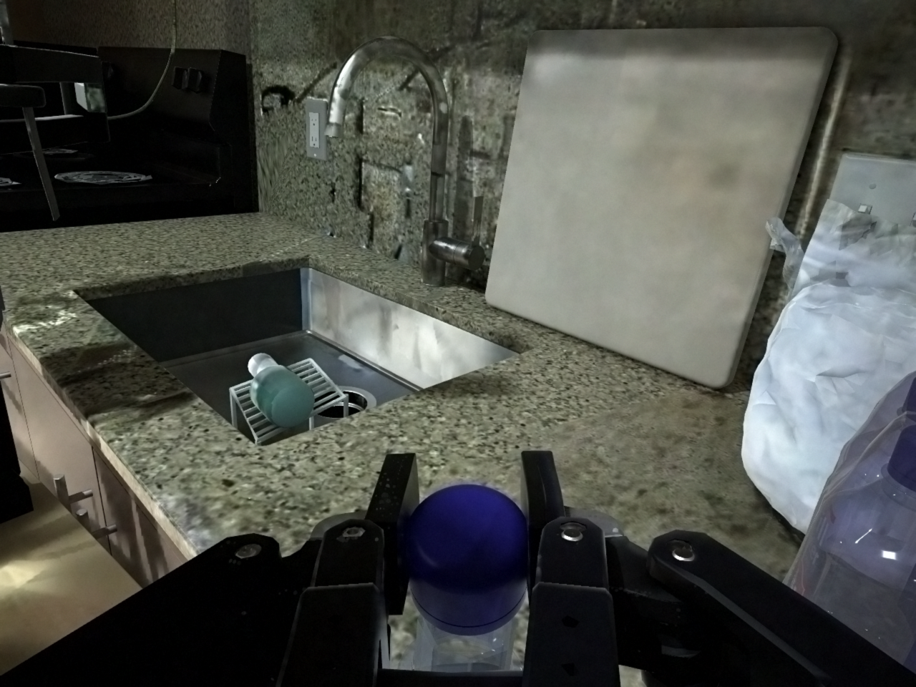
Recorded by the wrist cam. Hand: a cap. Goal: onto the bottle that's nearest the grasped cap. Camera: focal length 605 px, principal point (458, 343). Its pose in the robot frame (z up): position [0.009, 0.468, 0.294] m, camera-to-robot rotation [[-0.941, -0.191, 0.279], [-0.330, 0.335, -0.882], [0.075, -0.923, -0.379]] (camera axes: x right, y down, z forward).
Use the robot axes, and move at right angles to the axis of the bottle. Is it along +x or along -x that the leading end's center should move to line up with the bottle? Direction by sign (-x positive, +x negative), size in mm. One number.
+2.6
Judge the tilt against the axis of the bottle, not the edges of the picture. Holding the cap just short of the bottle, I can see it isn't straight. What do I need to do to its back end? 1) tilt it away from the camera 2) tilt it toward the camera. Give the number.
1
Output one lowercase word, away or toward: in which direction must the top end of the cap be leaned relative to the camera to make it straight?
away
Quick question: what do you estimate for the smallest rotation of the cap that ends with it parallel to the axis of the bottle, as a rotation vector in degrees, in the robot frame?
[15, -1, 0]
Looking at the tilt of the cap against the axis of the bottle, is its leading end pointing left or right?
Right
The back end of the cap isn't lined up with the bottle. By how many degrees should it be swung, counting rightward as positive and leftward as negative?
+4°
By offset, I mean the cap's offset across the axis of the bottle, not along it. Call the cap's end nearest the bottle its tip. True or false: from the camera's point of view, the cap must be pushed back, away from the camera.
False
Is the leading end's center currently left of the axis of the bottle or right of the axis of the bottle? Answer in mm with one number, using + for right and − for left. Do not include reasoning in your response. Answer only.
-0.9
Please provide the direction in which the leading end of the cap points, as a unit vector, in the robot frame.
[-0.01, -0.26, -0.97]
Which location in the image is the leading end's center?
(468, 578)
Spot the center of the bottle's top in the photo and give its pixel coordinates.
(467, 619)
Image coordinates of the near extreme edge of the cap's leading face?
(463, 636)
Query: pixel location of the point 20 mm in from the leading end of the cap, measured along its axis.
(467, 528)
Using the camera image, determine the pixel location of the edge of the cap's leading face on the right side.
(527, 584)
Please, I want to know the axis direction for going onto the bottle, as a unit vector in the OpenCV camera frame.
[-0.08, 0.92, 0.38]
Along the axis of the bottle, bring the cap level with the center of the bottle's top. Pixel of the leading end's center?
(466, 596)
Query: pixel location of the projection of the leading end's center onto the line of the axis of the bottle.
(469, 601)
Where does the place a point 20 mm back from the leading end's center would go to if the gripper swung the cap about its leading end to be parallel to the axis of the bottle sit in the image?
(475, 513)
